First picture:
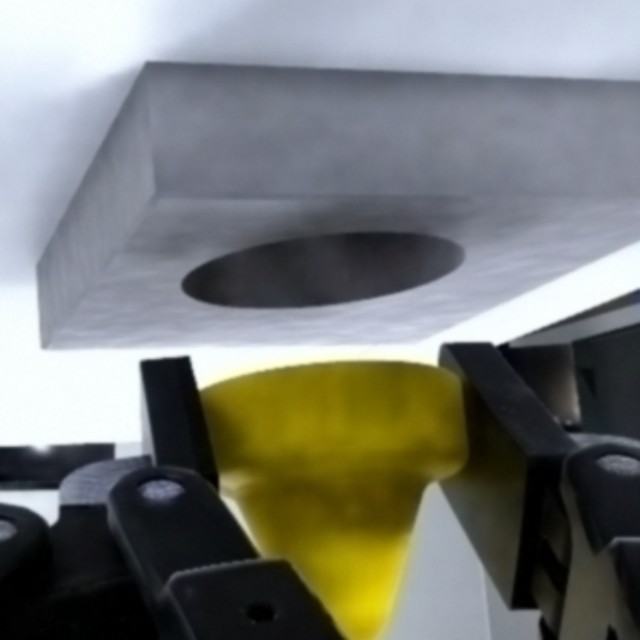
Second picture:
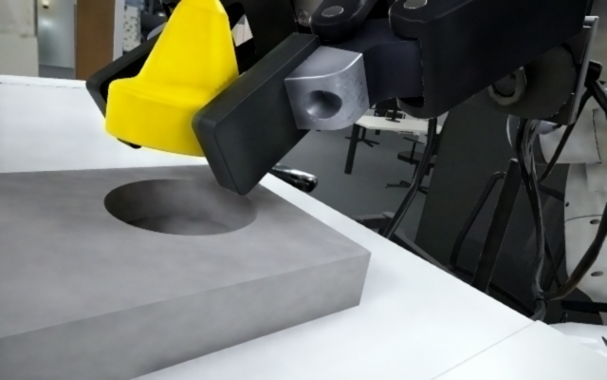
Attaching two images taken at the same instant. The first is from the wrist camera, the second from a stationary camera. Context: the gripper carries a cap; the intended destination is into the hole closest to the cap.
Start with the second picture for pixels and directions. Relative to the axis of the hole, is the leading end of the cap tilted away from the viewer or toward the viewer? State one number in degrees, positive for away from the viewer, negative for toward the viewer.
-4

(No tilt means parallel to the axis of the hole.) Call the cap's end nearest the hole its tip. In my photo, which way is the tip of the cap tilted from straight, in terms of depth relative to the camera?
Toward the camera

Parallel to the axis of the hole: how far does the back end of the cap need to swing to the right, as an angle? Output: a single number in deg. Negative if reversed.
-3

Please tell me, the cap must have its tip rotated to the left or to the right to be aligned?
To the right.
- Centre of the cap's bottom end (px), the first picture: (319, 396)
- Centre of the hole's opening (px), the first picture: (320, 274)
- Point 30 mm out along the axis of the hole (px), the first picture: (340, 484)
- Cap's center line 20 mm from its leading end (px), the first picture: (332, 537)
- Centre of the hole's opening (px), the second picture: (184, 203)
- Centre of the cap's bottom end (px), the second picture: (184, 139)
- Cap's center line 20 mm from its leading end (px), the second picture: (195, 61)
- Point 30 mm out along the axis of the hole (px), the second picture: (194, 92)
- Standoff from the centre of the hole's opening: 17 mm
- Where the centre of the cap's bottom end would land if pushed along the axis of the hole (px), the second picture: (178, 201)
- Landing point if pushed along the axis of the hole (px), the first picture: (308, 276)
